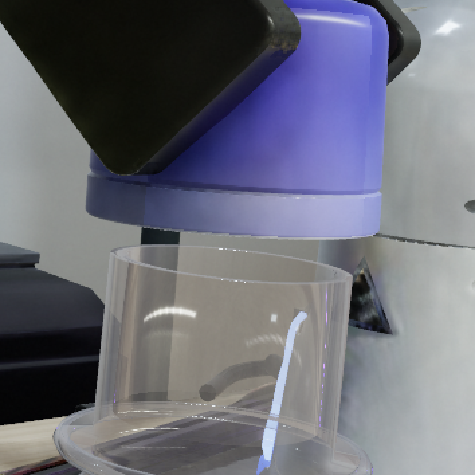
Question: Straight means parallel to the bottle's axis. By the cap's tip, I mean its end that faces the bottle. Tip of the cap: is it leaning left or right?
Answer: Right.

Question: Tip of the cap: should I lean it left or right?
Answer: Left.

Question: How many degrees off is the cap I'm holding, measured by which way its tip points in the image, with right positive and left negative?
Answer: 2°
